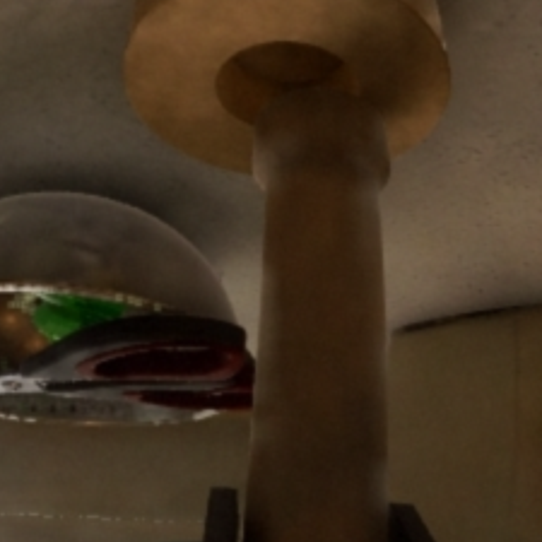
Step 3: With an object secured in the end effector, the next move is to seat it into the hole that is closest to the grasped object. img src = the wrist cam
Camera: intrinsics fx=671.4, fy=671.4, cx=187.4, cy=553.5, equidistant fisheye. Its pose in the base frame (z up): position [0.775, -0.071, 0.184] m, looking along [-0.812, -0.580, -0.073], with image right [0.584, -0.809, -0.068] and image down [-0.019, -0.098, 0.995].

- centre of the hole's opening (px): (287, 89)
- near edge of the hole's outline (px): (284, 39)
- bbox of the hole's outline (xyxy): [214, 41, 359, 132]
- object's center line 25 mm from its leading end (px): (321, 189)
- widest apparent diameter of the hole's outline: 145 px
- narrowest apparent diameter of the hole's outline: 91 px
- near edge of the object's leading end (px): (320, 83)
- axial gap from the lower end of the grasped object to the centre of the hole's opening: 5.7 mm
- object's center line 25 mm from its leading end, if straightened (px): (321, 189)
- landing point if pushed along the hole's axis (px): (319, 113)
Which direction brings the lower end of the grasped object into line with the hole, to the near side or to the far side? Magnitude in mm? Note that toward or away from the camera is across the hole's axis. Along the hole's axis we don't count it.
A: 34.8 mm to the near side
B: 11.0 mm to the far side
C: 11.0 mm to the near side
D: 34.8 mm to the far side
C
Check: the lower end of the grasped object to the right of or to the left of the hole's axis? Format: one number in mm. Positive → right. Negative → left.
9.8
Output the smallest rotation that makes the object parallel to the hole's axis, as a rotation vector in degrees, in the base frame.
[0, 0, 0]
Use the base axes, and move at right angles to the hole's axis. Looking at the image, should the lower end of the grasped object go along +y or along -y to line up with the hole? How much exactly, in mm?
14.7 mm +y
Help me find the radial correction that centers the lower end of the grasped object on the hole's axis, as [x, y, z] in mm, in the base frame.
[1.0, 14.7, 0.0]
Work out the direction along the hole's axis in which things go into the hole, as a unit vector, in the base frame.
[0.00, 0.00, -1.00]
